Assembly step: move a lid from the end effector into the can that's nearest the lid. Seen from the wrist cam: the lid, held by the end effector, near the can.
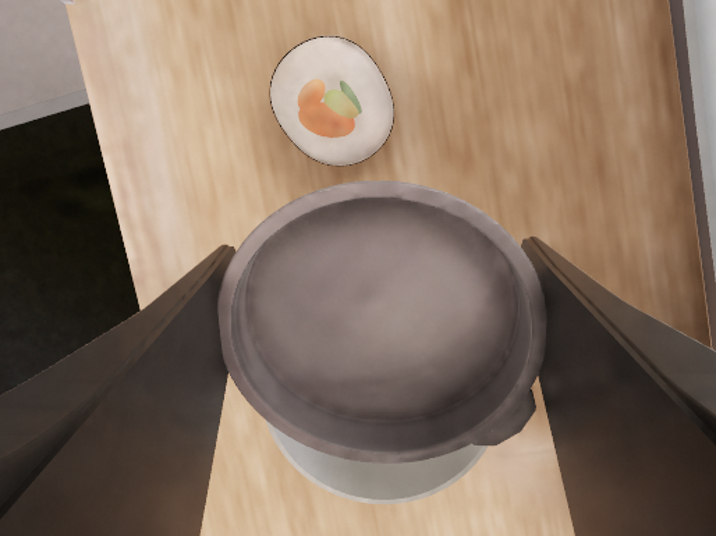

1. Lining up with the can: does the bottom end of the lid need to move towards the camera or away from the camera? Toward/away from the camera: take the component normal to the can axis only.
Away
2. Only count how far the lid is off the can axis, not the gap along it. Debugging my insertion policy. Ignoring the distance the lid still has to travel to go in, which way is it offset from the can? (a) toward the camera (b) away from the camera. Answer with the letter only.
a
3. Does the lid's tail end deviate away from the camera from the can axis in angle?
Yes
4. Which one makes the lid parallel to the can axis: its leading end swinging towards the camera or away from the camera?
Away
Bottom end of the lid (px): (380, 309)
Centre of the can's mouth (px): (379, 390)
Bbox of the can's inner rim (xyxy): [265, 277, 497, 498]
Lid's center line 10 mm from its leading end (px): (379, 336)
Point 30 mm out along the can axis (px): (378, 449)
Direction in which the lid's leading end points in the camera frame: [0.07, -0.39, 0.92]
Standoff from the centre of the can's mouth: 24 mm
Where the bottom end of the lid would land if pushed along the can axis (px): (381, 282)
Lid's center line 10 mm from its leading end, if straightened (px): (379, 324)
